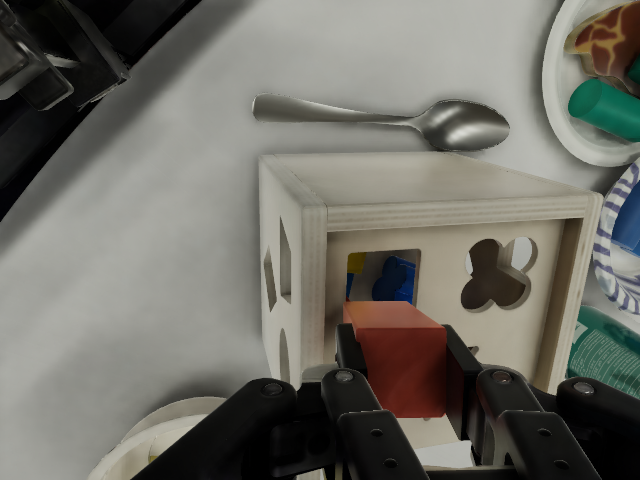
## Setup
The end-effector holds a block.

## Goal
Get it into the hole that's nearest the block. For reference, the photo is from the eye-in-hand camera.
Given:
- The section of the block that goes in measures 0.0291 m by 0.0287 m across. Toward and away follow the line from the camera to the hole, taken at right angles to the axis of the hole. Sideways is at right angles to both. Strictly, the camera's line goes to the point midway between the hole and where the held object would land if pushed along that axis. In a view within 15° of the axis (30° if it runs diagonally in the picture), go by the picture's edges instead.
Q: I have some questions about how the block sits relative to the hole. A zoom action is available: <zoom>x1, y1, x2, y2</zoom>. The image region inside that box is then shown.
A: <zoom>250, 190, 540, 480</zoom>
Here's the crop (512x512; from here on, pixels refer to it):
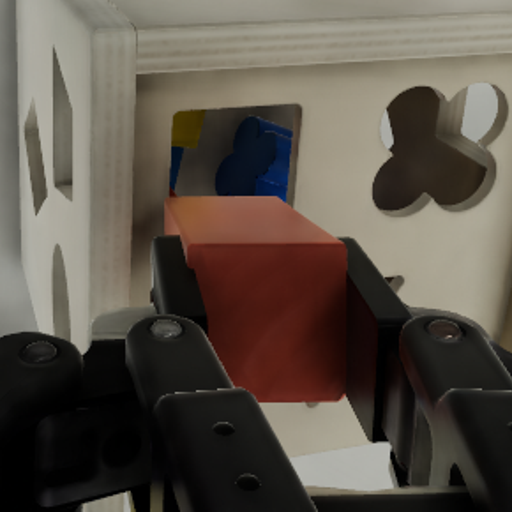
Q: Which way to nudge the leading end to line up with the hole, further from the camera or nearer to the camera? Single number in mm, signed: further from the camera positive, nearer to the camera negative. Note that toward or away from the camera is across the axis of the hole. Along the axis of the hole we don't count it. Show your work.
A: Leading end at (221, 252), hole at (234, 171)
Gap along the axis ≈ 9.4 mm
Pushed straight in, it lands at (209, 235)
Its miss has a component of 34.5 px further from the camera
Scale that way ≈ 3.26 px/mm
Offset = 34.5 / 3.26 = 10.6 mm
Answer: -10.6
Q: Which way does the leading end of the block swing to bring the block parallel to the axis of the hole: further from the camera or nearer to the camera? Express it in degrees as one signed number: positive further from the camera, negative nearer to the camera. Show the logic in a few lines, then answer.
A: If it were straight, the block would be seen about 36° from end-on
It's seen about 14° from end-on
Its tail end leans 36 - 14 = 22° nearer to the camera, so its leading end points further from the camera
Answer: -22
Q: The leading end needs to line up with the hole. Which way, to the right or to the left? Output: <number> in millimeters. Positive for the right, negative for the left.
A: 15.6
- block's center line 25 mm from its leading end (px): (237, 276)
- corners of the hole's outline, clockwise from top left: (172, 111), (302, 102), (291, 225), (167, 238)
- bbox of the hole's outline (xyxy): [167, 102, 302, 238]
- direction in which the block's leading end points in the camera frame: [-0.02, -0.01, 1.00]
